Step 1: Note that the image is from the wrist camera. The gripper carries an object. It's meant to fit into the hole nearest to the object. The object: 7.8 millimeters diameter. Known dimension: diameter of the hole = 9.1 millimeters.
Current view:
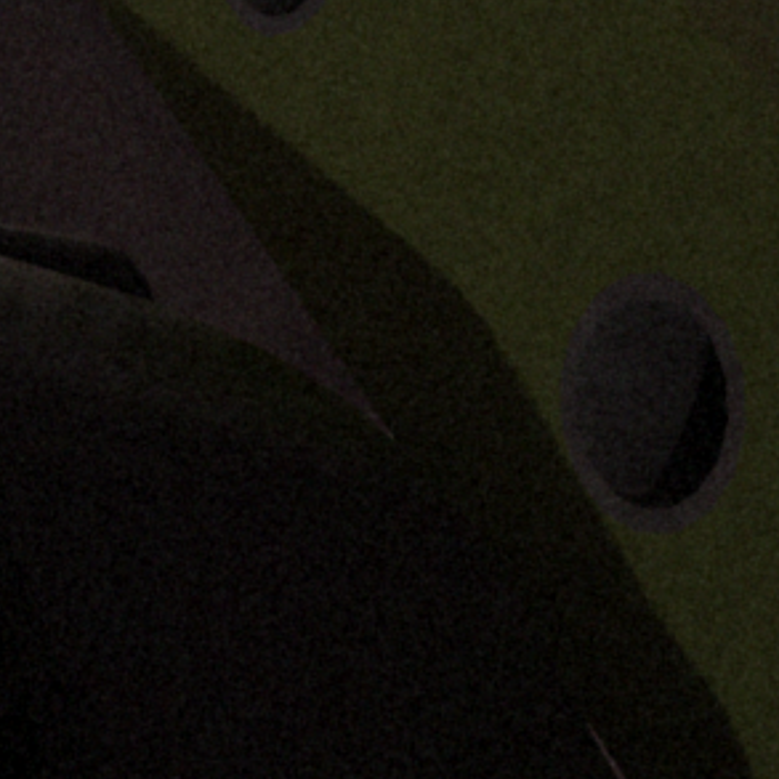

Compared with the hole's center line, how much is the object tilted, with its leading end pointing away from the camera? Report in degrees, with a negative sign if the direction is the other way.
+11
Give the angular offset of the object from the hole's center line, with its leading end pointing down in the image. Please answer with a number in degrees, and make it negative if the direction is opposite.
+3
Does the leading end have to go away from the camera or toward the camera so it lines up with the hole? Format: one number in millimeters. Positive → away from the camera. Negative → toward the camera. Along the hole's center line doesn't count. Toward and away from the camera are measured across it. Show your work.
Leading end at [102, 335], hole at [649, 401]
Gap along the axis ≈ 24.0 mm
Pushed straight in, it lands at [517, 368]
Its miss has a component of 132.4 px away from the camera
Scale that way ≈ 15.64 px/mm
Offset = 132.4 / 15.64 = 8.5 mm
Answer: -8.5
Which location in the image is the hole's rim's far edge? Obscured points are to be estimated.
[575, 395]
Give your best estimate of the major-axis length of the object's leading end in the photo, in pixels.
189 px
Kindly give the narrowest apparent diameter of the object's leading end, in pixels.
133 px
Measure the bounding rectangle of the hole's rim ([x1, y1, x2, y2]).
[575, 295, 727, 508]
